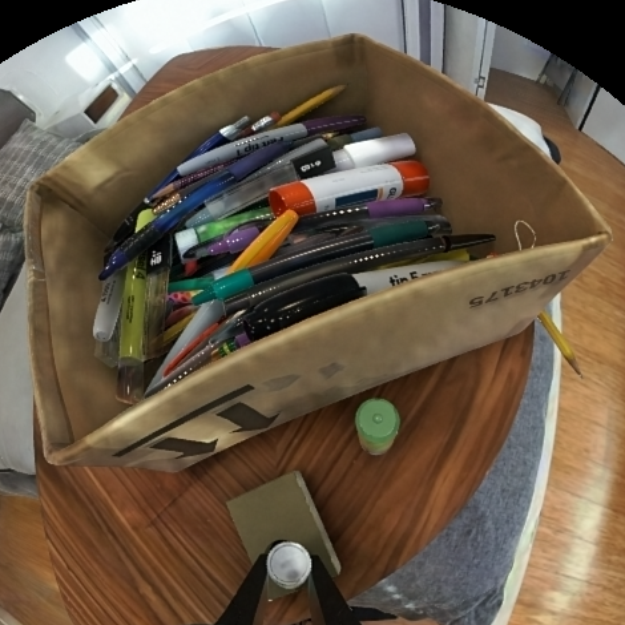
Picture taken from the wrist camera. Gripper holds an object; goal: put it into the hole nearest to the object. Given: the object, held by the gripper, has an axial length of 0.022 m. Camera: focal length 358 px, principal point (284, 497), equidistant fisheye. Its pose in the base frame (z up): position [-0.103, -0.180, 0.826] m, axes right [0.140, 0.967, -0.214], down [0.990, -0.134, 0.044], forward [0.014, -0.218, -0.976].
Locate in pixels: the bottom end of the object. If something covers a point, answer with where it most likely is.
(289, 569)

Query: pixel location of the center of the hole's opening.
(282, 559)

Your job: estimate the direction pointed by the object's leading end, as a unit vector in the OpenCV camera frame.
[0.00, 0.30, 0.95]

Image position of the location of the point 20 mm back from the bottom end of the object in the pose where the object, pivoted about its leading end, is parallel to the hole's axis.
(279, 580)

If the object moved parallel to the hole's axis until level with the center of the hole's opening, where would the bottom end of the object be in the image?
(294, 563)

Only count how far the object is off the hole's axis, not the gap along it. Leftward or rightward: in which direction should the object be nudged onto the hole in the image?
Leftward

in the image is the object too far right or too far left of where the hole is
too far right

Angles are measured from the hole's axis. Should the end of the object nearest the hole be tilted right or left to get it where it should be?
right

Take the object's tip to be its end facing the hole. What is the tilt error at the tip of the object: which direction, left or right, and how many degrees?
Left, 11.6°

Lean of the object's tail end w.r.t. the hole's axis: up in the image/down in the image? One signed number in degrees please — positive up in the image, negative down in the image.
20.3

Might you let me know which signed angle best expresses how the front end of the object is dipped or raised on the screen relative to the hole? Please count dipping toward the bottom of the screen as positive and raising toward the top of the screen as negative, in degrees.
+20.3°

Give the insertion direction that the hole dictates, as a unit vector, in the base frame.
[0.00, 0.00, -1.00]

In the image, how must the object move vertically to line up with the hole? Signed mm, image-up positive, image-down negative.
+1.8 mm

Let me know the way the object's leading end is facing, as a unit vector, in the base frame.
[0.31, -0.25, -0.92]

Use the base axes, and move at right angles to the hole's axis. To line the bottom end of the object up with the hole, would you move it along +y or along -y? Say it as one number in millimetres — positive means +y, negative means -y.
-6.1

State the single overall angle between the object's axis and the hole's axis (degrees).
23.6°
